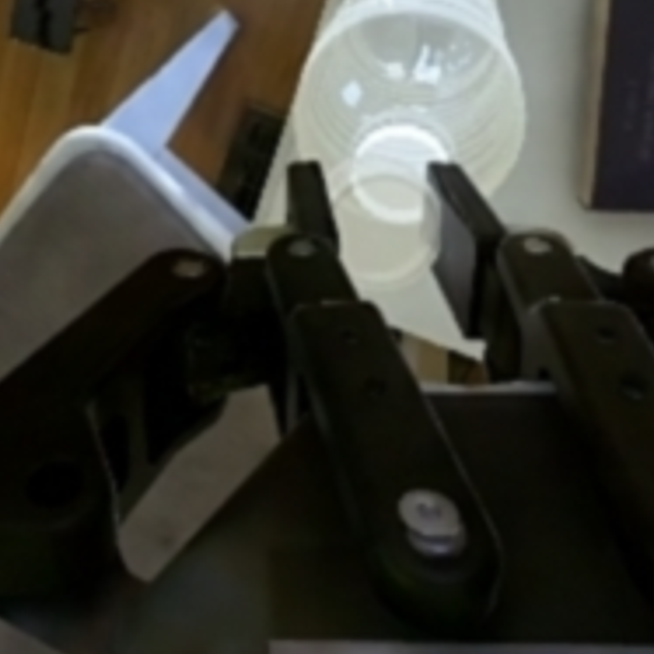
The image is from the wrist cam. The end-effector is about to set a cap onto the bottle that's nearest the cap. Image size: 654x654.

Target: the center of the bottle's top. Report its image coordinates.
(399, 179)
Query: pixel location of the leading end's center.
(372, 215)
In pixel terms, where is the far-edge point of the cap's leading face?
(366, 275)
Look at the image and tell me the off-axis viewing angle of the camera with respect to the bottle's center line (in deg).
24 deg
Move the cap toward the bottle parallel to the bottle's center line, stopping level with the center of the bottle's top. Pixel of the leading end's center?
(374, 200)
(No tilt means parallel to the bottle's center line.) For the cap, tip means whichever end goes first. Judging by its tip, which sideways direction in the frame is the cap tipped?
Left
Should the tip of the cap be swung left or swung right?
It should be swung right.
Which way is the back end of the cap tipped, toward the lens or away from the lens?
Toward the lens
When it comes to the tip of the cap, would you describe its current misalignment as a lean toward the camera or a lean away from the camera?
Away
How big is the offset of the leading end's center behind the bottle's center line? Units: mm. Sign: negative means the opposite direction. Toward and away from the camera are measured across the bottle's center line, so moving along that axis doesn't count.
+6.0
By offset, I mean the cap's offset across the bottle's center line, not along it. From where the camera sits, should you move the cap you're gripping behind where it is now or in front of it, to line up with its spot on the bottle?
In front
